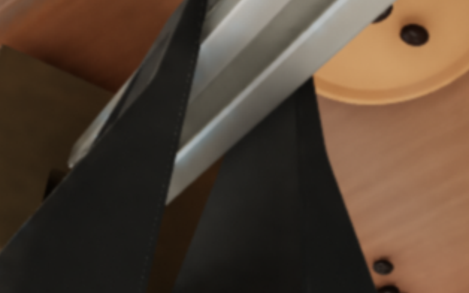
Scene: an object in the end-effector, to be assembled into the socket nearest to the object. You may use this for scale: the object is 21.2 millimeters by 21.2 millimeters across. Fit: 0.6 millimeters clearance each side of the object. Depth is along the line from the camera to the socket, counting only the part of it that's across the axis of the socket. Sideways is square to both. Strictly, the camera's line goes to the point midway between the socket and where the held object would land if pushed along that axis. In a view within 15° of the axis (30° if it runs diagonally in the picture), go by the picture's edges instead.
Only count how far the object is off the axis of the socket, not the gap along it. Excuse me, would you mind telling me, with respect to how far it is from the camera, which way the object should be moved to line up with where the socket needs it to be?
Nearer the camera
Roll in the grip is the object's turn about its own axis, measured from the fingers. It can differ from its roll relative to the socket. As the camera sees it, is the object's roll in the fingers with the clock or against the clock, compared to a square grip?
with the clock
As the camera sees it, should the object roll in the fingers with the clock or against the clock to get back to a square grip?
against the clock
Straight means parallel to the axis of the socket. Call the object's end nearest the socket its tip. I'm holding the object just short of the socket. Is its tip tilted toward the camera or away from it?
Away from the camera.
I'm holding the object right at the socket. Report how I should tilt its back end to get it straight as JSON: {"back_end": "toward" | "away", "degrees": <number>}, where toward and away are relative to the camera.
{"back_end": "away", "degrees": 6}
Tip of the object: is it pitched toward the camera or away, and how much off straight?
Away, 6°
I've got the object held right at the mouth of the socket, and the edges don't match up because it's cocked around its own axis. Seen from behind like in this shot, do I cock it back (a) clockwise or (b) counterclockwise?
b
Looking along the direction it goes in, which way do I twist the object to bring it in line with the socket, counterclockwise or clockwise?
Twist it 2° counterclockwise.
